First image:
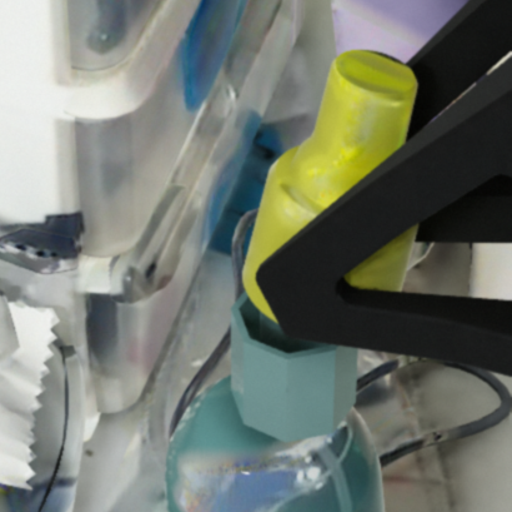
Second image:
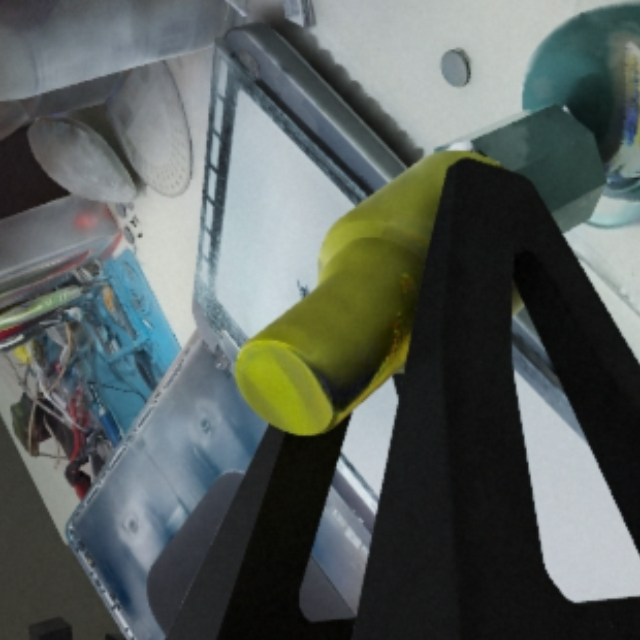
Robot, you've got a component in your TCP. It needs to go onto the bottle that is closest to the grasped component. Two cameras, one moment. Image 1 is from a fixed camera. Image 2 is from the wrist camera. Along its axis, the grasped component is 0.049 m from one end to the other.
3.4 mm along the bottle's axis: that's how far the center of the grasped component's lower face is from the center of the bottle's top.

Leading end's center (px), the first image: (318, 294)
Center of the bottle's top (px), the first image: (294, 313)
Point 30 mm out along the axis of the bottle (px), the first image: (296, 193)
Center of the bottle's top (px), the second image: (471, 205)
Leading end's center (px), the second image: (476, 227)
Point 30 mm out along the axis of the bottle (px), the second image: (333, 273)
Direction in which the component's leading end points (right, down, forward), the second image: [0.56, -0.44, 0.70]
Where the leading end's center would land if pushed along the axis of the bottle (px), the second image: (490, 220)
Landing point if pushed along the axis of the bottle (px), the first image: (317, 307)

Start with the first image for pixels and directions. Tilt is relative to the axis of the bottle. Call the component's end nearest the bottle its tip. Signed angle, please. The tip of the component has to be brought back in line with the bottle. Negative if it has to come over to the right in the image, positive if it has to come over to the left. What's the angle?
-10.9°

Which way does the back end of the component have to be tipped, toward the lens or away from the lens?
Toward the lens

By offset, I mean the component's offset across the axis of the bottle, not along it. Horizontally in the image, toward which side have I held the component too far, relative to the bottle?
The right.

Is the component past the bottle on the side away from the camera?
Yes

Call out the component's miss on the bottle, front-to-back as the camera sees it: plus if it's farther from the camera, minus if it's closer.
+1.7 mm

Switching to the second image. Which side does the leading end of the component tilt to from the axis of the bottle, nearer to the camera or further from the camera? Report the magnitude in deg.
10.8° further
